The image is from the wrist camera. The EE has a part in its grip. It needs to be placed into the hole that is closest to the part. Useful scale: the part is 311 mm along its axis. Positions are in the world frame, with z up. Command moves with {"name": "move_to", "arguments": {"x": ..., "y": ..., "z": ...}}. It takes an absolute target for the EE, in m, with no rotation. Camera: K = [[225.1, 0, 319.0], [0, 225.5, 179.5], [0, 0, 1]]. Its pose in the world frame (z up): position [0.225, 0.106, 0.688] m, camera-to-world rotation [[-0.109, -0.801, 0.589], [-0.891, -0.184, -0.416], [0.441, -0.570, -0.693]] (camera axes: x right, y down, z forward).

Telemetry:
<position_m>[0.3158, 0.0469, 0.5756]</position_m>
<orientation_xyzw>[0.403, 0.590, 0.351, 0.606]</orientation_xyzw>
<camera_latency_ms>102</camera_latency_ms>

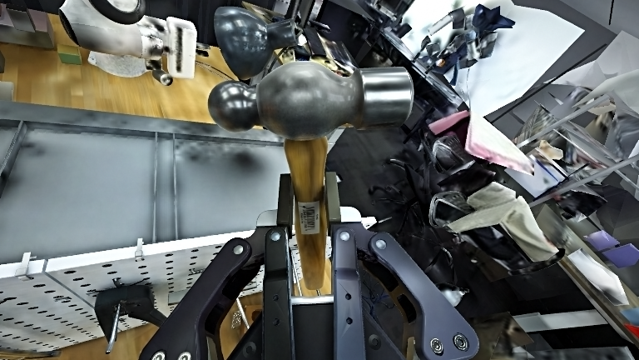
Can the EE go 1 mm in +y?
{"name": "move_to", "arguments": {"x": 0.3158, "y": 0.0479, "z": 0.5756}}
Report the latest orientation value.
[0.403, 0.590, 0.351, 0.606]
